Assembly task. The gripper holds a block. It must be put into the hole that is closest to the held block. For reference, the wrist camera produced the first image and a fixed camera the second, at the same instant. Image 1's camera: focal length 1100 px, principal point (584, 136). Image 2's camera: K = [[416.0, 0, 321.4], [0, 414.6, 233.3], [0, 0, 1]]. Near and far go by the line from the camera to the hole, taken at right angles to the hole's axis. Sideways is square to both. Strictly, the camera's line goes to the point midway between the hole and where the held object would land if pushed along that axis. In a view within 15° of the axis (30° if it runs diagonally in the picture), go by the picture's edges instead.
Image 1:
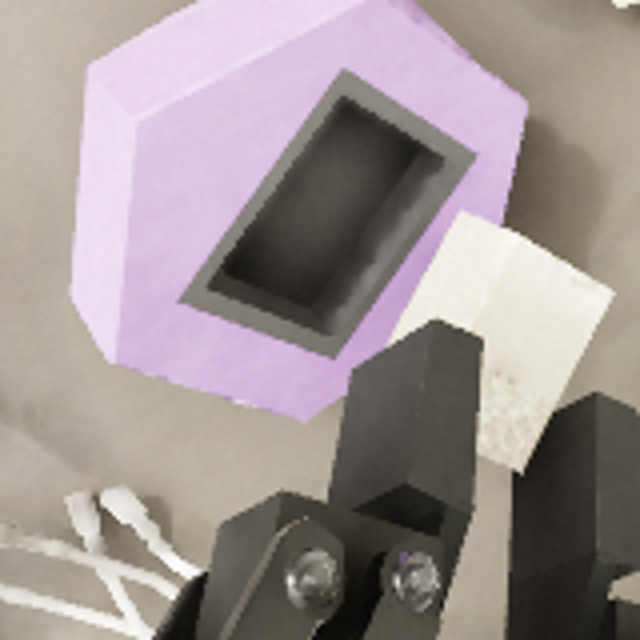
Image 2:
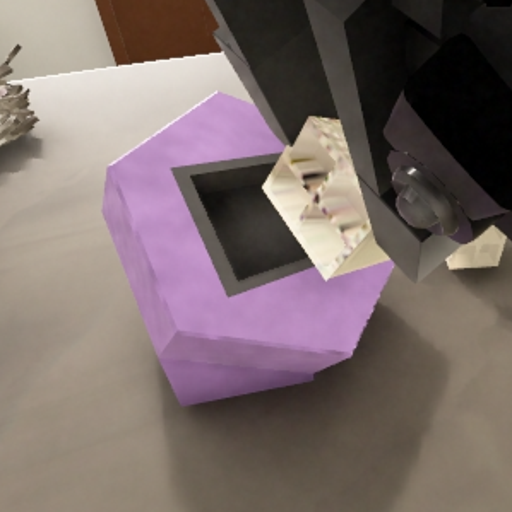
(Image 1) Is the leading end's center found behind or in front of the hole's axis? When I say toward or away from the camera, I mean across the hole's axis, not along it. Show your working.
Image 1: leading end at (462, 323), hole at (338, 223)
Image 2: leading end at (346, 222), hole at (279, 210)
Let g be the gap along the axis, d the offset away from image 1's camera, and s the offset downward in image 1
s ≈ -1.9 mm
In image 1 it looks 19.9 mm out along the axis: 0.64 g + 0.77 d + 0.01 s = 19.9
In image 2 it looks 5.0 mm out along the axis: 0.63 g - 0.55 d - 0.54 s = 5.0
Solving: g = 16.7 mm, d = 12.0 mm
Answer: behind

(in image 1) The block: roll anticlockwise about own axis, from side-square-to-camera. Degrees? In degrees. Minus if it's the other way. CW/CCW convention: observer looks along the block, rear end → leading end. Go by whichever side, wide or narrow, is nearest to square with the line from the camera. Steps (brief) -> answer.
Across its leading end, its midline runs from (416, 409) to (507, 238)
Square to the camera, that would run from (413, 408) to (510, 240)
So it's rolled about 2° anticlockwise
Answer: 2

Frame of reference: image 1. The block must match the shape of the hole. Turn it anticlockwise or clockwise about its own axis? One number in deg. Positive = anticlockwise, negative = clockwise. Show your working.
Across its leading end, its midline runs from (416, 409) to (507, 238)
Matched to the hole, that would run from (416, 409) to (507, 238)
So it's rolled about 0°
Answer: 0

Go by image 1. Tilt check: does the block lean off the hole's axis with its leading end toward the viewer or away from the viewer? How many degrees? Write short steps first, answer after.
If it were straight, the block would be seen about 48° from end-on
It's seen about 35° from end-on
Its rear end leans 48 - 35 = 13° toward the viewer, so its leading end points away from the viewer
Answer: 13 degrees away

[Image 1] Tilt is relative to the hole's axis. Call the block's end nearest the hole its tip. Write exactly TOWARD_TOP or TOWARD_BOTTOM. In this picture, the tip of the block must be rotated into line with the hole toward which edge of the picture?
TOWARD_TOP

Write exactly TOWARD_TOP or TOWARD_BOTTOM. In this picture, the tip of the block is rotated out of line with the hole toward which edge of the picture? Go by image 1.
TOWARD_BOTTOM

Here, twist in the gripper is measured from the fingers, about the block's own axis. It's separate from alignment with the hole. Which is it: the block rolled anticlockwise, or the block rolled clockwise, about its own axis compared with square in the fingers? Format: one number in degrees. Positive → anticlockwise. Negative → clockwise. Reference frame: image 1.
-1
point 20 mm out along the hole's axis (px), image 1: (416, 300)
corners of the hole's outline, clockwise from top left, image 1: (342, 93), (457, 165), (335, 339), (204, 288)
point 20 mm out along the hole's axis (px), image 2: (325, 149)
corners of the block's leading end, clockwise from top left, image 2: (261, 187), (360, 182), (417, 252), (325, 281)
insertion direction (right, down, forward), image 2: [-0.46, 0.46, 0.76]
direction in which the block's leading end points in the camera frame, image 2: [-0.50, 0.64, 0.58]
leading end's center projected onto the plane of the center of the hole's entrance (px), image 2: (301, 264)
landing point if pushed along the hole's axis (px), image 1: (397, 259)

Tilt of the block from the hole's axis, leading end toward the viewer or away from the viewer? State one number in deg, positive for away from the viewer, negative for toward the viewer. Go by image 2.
-15
